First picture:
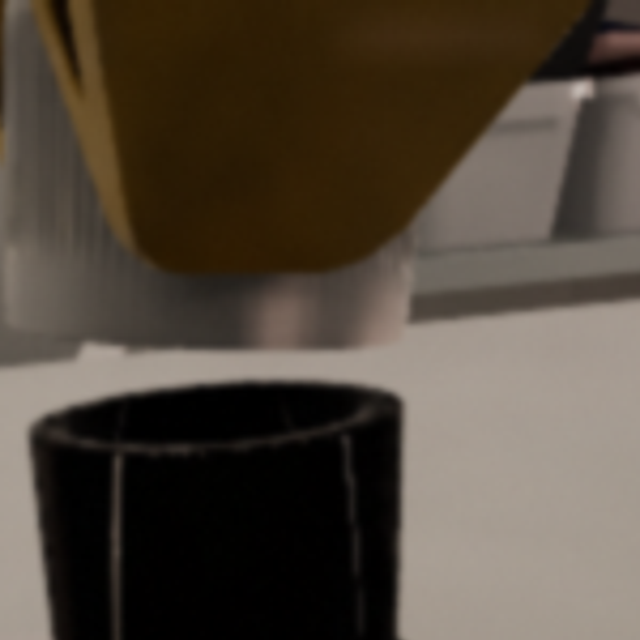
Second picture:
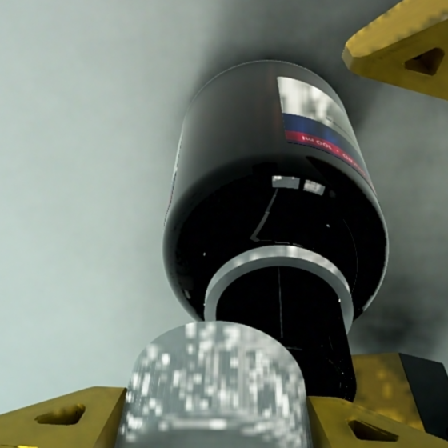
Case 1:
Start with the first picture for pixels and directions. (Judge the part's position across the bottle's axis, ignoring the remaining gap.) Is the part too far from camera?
Yes
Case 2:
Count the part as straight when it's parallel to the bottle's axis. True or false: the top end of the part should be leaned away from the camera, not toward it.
False
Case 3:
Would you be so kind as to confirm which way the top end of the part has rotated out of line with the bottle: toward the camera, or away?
Away
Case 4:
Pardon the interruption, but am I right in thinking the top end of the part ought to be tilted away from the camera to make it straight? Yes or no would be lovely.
No
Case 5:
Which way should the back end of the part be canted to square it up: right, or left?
It should be canted left.
